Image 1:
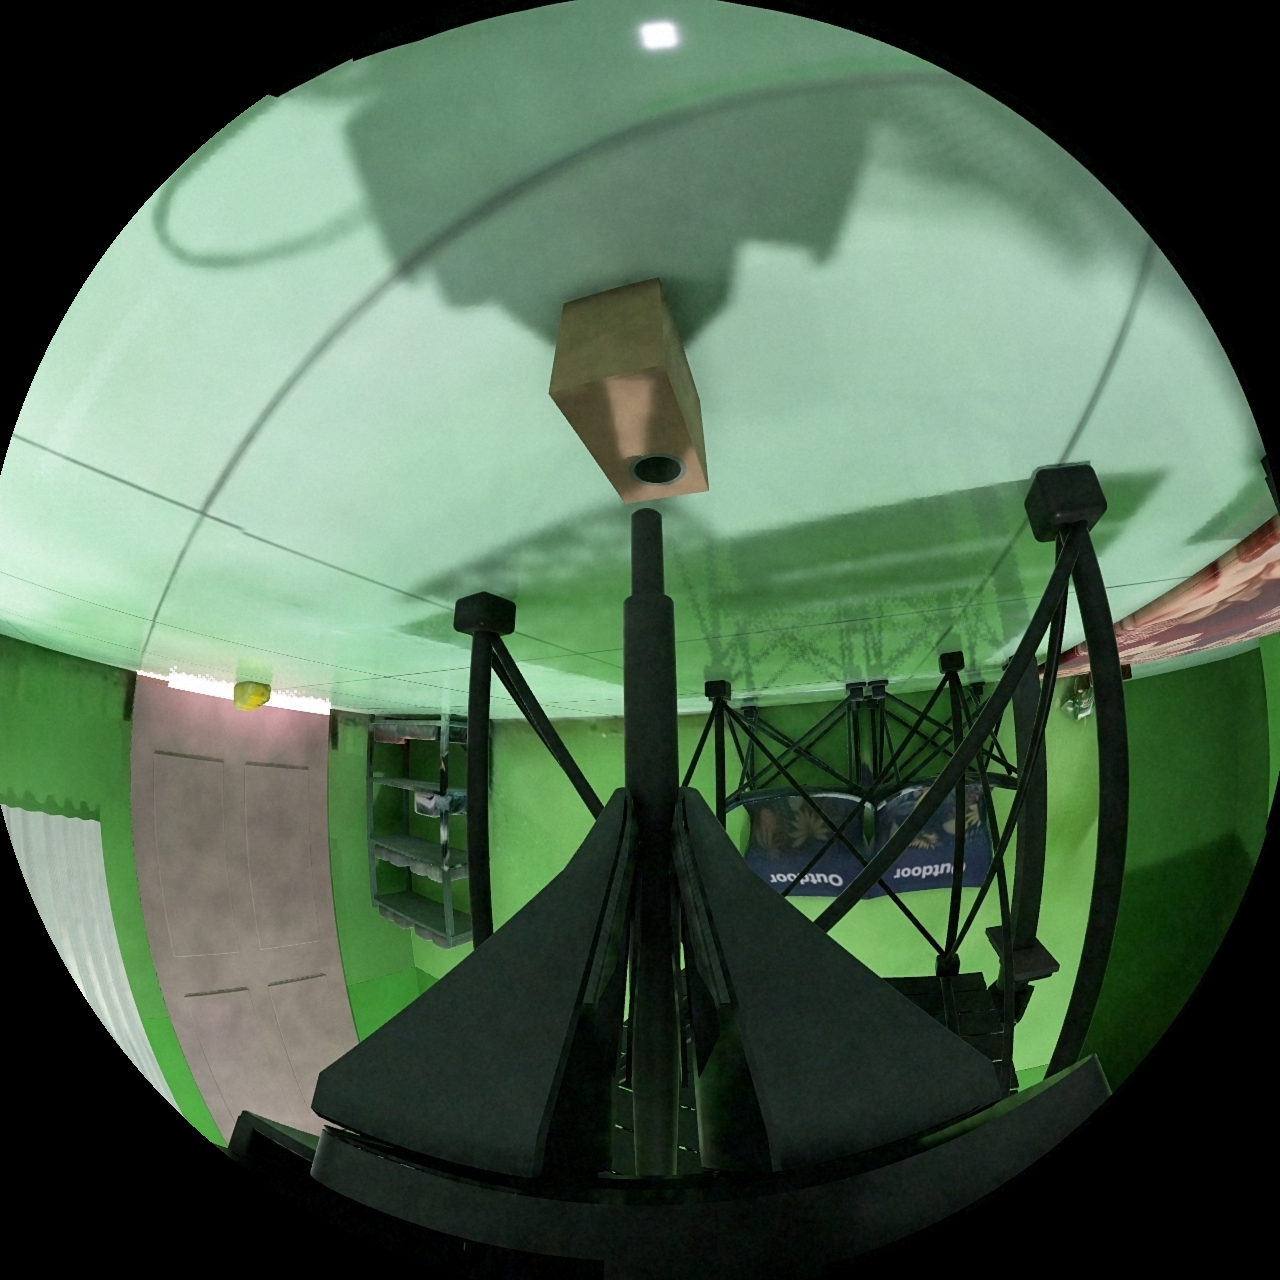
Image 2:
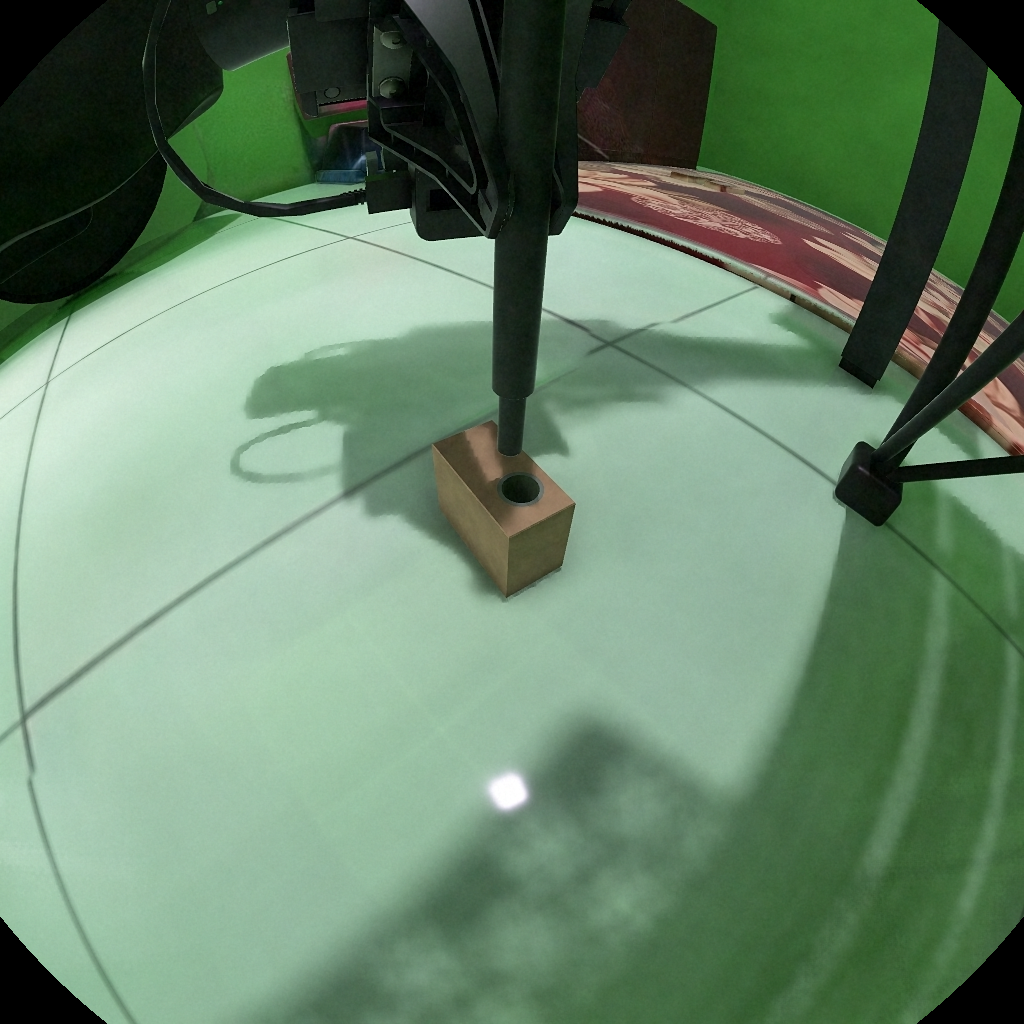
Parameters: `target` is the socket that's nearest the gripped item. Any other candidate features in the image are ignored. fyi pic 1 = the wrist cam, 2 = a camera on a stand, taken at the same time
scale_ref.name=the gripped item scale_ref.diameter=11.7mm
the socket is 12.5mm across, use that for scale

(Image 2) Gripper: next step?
Shift the gripped item 4.1 mm right and 1.6 mm toward the camera. Then push it straight in.

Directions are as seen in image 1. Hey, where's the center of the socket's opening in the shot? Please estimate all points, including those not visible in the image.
(657, 470)

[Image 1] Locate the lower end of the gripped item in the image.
(646, 514)

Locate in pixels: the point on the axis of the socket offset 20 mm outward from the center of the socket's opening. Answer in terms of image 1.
(659, 535)

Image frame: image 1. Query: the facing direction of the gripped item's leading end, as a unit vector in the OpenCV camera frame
[-0.02, -0.97, 0.23]

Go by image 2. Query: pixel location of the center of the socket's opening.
(520, 488)

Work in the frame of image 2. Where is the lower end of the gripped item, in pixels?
(509, 449)

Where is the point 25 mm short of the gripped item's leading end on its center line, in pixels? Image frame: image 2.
(513, 381)

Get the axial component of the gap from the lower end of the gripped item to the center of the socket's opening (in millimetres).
15.6 mm

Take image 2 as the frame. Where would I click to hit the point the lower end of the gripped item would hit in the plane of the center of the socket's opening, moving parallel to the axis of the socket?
(508, 484)

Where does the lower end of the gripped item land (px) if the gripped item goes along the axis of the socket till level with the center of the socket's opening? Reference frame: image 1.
(645, 464)

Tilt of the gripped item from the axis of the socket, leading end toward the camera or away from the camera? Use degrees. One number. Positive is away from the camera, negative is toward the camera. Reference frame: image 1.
0

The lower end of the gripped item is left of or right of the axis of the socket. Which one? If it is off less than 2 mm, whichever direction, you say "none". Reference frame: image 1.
left
